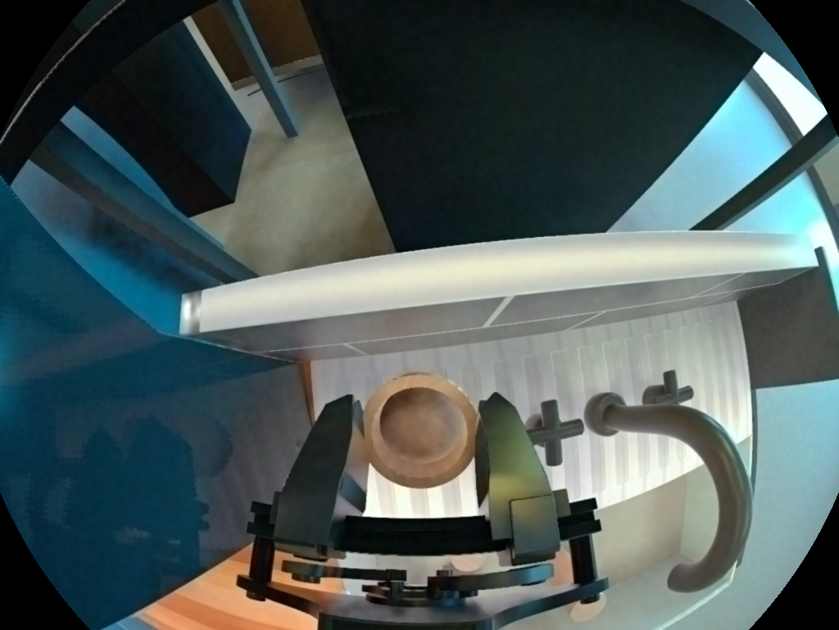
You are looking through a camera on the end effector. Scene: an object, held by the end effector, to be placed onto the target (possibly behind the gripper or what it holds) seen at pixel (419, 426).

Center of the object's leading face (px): (421,424)
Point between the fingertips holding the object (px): (418,406)
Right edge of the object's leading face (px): (474,423)
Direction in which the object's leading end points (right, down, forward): [0.05, 0.12, 0.99]
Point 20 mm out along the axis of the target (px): (416,434)
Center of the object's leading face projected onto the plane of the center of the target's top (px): (421,423)
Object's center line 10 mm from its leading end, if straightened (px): (420,427)
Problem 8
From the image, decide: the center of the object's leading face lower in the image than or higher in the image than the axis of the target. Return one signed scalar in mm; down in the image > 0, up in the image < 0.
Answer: -1
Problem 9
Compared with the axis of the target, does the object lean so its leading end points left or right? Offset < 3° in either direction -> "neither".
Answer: neither
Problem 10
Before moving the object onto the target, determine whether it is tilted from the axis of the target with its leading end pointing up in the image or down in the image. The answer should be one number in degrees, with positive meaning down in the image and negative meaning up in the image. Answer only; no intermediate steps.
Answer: -6
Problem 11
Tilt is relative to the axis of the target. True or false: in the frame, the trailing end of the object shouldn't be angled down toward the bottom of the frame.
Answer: True
